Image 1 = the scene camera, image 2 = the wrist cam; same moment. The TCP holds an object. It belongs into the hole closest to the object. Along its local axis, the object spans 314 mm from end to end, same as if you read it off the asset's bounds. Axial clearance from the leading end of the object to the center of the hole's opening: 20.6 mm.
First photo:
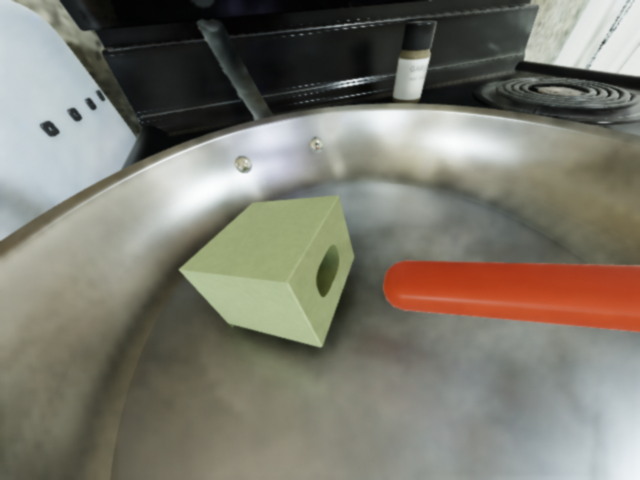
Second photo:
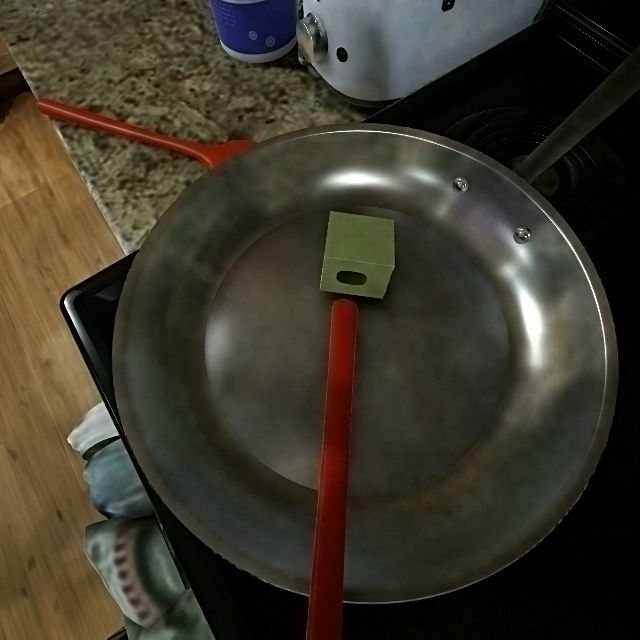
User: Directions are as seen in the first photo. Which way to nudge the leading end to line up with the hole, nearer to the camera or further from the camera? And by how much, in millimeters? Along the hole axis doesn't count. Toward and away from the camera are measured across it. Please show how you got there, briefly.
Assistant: The first photo: leading end at (385, 282), hole at (328, 269)
The second photo: leading end at (345, 301), hole at (351, 278)
Let g be the gap along the axis, d the offset away from the first photo's camera, and s the offset downward in the first photo
s ≈ 2.8 mm
In the first photo it looks 18.2 mm out along the axis: 0.91 g + 0.4 d - 0.01 s = 18.2
In the second photo it looks -3.1 mm across the axis (right is positive): 0.57 d - 0.82 s = -3.1
Solving: g = 20.7 mm, d = -1.4 mm
Final answer: further, 1.4 mm

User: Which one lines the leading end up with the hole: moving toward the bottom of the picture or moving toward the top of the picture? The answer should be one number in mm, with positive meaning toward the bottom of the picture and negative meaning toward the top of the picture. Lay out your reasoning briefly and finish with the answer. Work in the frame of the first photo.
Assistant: Leading end at (385, 282), hole at (328, 269)
Gap along the axis ≈ 20.6 mm
Pushed straight in, it lands at (326, 277)
Its miss has a component of 7.7 px toward the bottom of the picture
Scale that way ≈ 2.77 px/mm
Offset = 7.7 / 2.77 = 2.8 mm
Final answer: -2.8

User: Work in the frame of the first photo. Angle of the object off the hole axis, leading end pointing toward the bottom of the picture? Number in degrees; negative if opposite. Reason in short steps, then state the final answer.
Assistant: Leading end at (385, 282)
30 mm back along its center line: (506, 289)
If it were straight, that would be at (505, 294)
The difference has a component of 4.7 px toward the top of the picture
At about 4.01 px/mm, that's 4.7 / 4.01 = 1.2 mm
Its tail end leans asin(1.2 / 30) = 2° that way, so its leading end points toward the bottom of the picture
Final answer: 2

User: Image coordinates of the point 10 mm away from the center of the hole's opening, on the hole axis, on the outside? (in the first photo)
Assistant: (355, 271)

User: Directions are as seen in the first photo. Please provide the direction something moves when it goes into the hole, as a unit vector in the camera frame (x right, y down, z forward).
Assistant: [-0.89, -0.01, 0.45]

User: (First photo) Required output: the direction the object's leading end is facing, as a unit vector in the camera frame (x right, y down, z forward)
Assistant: [-0.88, 0.03, 0.47]

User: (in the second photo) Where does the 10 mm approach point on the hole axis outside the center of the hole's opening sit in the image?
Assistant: (350, 289)

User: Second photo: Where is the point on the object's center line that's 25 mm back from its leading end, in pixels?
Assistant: (343, 331)

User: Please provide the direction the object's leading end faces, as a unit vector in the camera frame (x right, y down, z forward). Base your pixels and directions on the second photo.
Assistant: [0.09, -0.78, 0.62]

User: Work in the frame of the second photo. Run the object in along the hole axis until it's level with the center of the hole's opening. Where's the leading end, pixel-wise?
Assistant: (347, 278)

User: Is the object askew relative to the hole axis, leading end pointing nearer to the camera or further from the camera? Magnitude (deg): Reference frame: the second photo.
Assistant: further, 3°

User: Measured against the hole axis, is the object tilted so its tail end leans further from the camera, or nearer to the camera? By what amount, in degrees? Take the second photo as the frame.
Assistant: nearer, 3°
